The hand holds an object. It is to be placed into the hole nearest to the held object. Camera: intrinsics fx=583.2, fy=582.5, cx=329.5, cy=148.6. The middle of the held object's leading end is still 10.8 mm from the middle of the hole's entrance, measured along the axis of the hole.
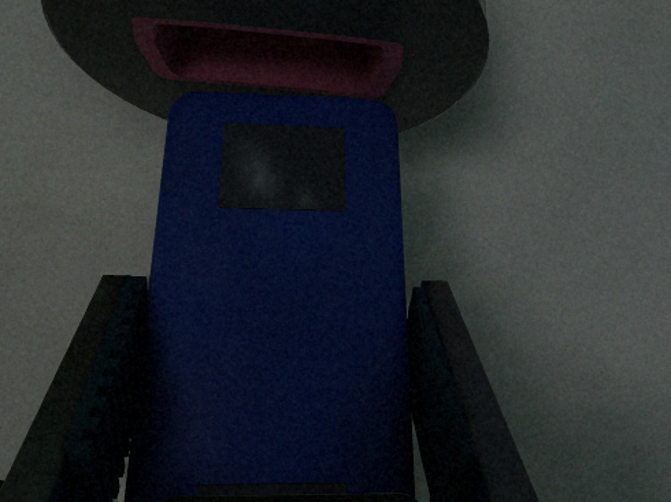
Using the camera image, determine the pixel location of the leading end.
(285, 108)
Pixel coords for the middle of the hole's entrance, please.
(269, 61)
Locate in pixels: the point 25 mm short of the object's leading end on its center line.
(281, 201)
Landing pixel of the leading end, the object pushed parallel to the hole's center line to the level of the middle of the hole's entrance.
(288, 72)
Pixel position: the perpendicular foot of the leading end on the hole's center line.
(265, 97)
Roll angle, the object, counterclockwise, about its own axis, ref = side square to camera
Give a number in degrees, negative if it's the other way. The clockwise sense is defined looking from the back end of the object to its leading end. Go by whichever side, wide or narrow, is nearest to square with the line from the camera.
-0.7
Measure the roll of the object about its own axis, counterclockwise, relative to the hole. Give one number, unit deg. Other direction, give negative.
-1.3
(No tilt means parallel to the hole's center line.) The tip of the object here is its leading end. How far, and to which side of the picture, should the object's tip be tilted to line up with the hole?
3.9° to the right
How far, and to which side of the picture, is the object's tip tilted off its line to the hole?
3.9° to the left
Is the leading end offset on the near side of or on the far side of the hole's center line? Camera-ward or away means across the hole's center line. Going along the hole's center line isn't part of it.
far side
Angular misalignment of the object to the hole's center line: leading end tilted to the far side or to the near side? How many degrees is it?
1.4° to the near side
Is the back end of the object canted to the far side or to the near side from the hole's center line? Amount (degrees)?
1.4° to the far side
